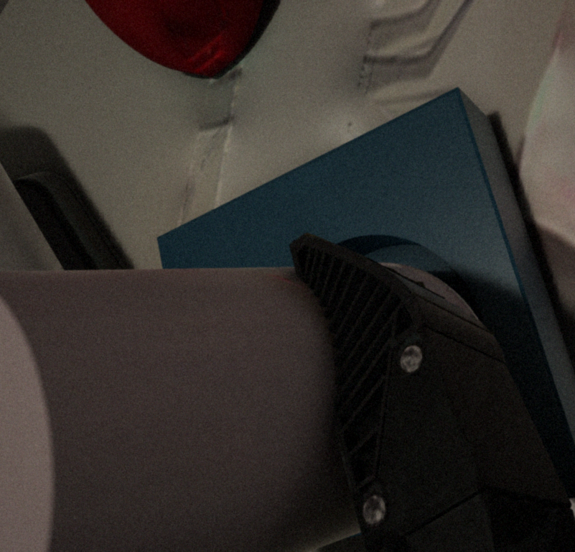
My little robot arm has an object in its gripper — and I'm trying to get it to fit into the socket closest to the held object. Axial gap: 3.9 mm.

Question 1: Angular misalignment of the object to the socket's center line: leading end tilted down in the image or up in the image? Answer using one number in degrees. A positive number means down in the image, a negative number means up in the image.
-1.2

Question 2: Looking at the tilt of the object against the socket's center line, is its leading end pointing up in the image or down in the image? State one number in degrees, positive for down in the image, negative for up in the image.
-1.2

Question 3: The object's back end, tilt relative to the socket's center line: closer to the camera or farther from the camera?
Farther

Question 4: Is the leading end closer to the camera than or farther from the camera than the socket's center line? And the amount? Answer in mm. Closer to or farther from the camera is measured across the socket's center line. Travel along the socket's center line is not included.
Closer, 5.5 mm

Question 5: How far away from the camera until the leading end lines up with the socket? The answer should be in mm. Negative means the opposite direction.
5.5

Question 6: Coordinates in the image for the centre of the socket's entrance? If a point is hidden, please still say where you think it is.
(370, 355)

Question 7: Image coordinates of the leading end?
(383, 385)

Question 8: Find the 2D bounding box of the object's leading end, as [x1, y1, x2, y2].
[289, 263, 501, 512]

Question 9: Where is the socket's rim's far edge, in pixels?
(270, 366)

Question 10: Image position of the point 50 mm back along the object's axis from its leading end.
(271, 405)

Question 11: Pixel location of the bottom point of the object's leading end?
(397, 514)

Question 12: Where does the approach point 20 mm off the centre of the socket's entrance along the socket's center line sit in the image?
(337, 356)

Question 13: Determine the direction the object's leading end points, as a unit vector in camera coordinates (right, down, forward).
[0.56, 0.05, 0.83]

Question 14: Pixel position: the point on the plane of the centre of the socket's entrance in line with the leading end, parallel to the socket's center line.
(389, 384)

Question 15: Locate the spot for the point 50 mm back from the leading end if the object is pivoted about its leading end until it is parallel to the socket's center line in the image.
(287, 399)
